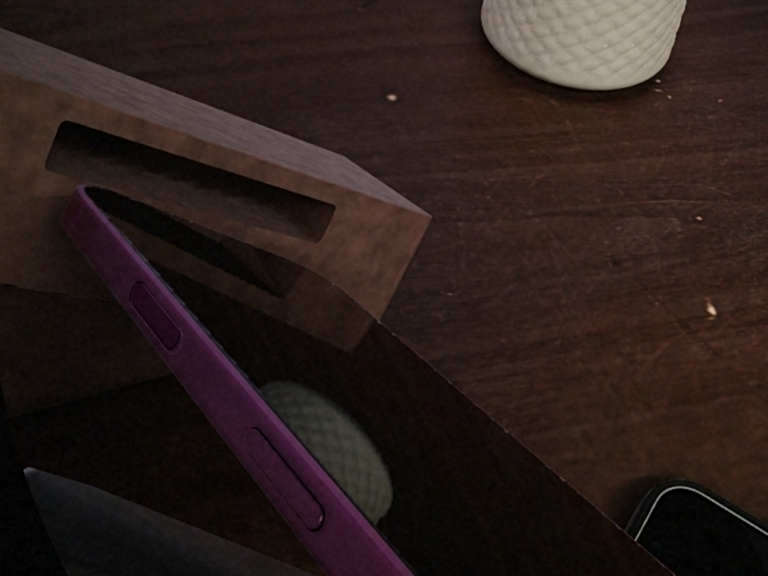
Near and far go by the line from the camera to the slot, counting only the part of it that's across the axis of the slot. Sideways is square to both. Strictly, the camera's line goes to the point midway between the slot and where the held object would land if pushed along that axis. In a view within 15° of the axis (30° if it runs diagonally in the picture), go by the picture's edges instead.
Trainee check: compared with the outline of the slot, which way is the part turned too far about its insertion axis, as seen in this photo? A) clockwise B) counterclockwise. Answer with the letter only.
A
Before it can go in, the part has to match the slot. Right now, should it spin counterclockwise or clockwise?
counterclockwise
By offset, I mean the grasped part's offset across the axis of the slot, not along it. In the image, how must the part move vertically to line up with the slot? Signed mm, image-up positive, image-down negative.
+9.6 mm
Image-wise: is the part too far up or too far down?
Too far down
